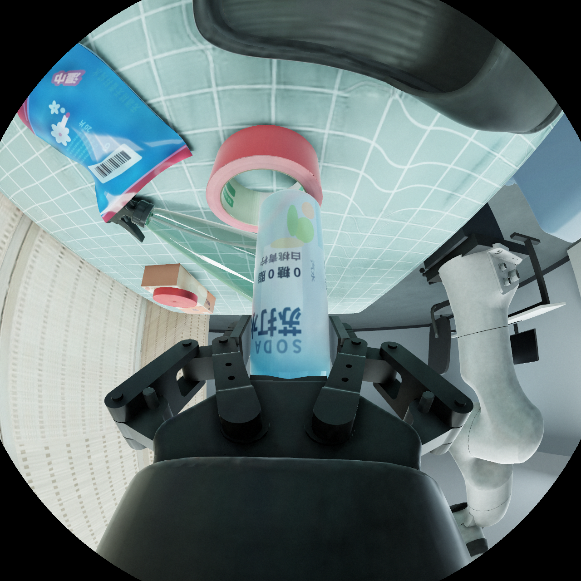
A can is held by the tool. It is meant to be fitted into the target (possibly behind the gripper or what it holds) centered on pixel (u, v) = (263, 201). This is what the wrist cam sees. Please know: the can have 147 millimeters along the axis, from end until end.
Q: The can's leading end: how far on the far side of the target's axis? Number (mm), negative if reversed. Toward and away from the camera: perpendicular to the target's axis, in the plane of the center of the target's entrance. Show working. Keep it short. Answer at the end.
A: Leading end at x=290, y=205, target at x=263, y=201
Gap along the axis ≈ 2.5 mm
Pushed straight in, it lands at x=290, y=203
Its miss has a component of 1.2 px to the far side
Scale that way ≈ 0.75 px/mm
Offset = 1.2 / 0.75 = 1.6 mm
So: +1.6

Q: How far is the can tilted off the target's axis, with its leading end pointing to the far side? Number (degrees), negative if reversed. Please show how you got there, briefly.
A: If it were straight, the can would be seen about 49° from end-on
It's seen about 48° from end-on
Its rear end leans 49 - 48 = 1° to the near side, so its leading end points to the far side
So: +1

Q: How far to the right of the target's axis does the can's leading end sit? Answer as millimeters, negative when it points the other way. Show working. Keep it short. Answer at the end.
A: Leading end at x=290, y=205, target at x=263, y=201
Gap along the axis ≈ 2.5 mm
Pushed straight in, it lands at x=290, y=203
Its miss has a component of 26.5 px right
Scale that way ≈ 1.16 px/mm
Offset = 26.5 / 1.16 = 22.8 mm
So: +22.8
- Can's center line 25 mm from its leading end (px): x=290, y=228
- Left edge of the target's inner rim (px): x=221, y=202
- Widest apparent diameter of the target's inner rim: 85 px
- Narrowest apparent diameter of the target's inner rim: 56 px
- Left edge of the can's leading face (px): x=264, y=205
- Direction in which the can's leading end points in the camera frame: [0.00, -0.94, 0.35]
